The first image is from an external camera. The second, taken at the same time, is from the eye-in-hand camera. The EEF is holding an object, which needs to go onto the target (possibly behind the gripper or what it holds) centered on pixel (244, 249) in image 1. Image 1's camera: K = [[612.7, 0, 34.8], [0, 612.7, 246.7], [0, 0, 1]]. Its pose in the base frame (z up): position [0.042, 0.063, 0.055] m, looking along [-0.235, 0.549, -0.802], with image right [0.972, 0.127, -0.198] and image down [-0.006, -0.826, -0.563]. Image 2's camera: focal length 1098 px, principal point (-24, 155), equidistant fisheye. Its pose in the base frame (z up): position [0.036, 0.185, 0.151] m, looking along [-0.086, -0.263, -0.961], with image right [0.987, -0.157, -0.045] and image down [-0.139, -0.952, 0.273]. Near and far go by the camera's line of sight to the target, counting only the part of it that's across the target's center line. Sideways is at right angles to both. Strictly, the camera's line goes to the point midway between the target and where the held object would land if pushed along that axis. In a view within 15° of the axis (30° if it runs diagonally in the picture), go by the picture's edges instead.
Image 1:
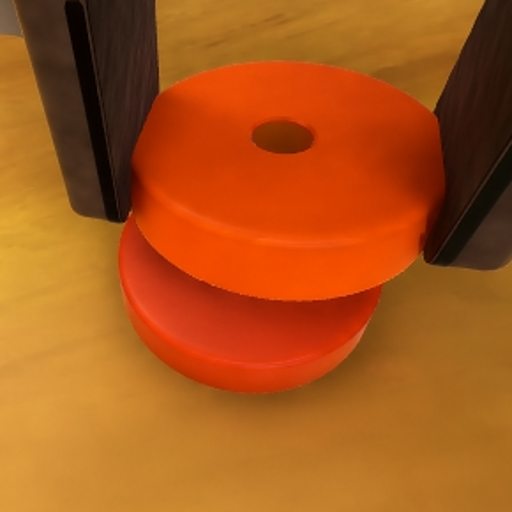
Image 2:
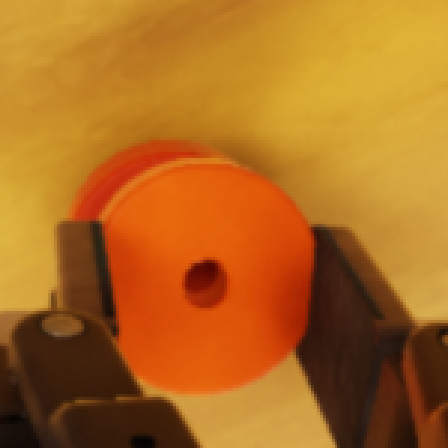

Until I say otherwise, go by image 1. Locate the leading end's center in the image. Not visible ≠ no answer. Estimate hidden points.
(271, 196)
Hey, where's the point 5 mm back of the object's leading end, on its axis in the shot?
(276, 165)
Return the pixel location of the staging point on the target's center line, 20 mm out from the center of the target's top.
(256, 154)
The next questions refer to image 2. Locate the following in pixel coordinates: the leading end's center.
(196, 270)
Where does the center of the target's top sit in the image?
(172, 257)
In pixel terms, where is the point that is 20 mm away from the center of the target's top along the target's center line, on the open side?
(188, 304)
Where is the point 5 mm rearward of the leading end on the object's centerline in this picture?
(201, 277)
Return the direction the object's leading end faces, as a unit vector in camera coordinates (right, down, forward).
[0.03, -0.09, 1.00]
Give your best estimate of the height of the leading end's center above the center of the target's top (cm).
1.04 cm
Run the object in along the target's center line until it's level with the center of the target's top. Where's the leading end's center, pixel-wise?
(187, 247)
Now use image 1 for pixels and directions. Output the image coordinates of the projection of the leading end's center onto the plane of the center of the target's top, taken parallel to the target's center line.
(263, 241)
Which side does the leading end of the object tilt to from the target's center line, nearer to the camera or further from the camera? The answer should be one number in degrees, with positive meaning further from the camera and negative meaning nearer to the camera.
-11
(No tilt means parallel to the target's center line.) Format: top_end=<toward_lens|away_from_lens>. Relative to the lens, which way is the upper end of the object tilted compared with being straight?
top_end=away_from_lens
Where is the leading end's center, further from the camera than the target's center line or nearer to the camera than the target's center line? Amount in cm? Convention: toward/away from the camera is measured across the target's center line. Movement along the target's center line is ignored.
further, 0.18 cm
